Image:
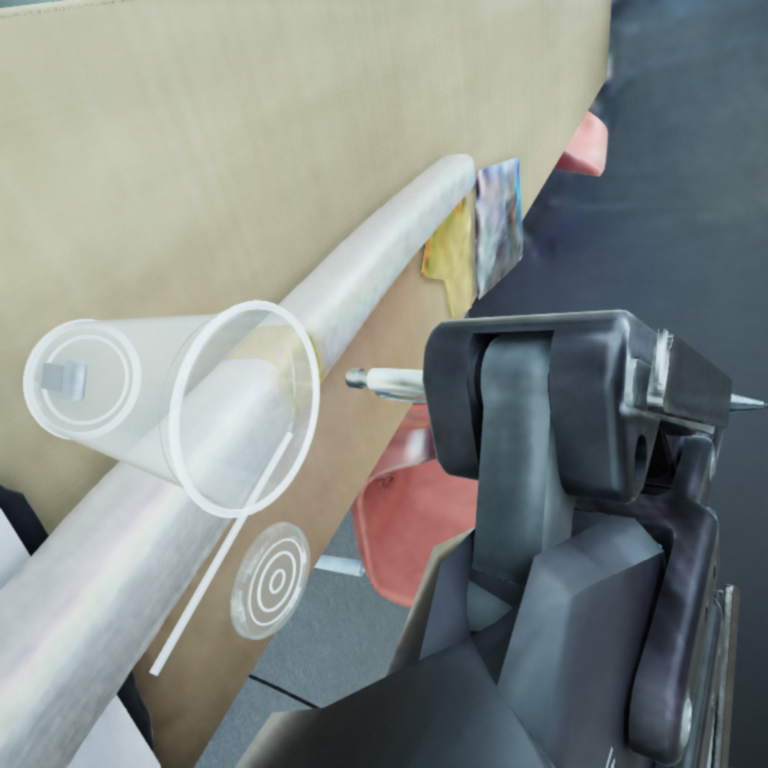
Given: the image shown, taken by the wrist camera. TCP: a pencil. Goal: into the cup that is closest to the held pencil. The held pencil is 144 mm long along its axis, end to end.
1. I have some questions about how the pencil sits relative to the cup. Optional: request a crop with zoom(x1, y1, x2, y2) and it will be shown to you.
zoom(100, 180, 520, 600)
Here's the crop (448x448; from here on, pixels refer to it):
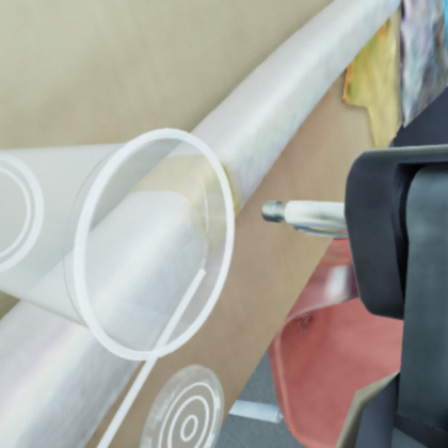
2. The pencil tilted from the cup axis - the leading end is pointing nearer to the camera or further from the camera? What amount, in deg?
Further, 9°
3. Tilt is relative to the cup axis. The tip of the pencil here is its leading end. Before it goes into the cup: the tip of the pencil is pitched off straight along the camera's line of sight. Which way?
Away from the lens
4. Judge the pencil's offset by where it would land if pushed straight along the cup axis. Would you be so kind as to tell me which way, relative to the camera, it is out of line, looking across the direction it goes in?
Away from the camera
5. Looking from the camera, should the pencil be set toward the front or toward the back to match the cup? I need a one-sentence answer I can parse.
It should be set toward the front.
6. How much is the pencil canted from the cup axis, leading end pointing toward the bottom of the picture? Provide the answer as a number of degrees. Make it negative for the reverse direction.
3
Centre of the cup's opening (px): (171, 245)
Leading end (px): (267, 211)
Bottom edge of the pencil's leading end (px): (265, 221)
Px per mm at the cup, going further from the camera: 1.6
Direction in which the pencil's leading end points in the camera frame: [-0.82, -0.05, 0.57]
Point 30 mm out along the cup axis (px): (233, 256)
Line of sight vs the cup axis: 51°
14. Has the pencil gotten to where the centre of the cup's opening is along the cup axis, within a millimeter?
No
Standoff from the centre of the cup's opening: 37.0 mm
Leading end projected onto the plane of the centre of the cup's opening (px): (191, 201)
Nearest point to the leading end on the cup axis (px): (249, 258)
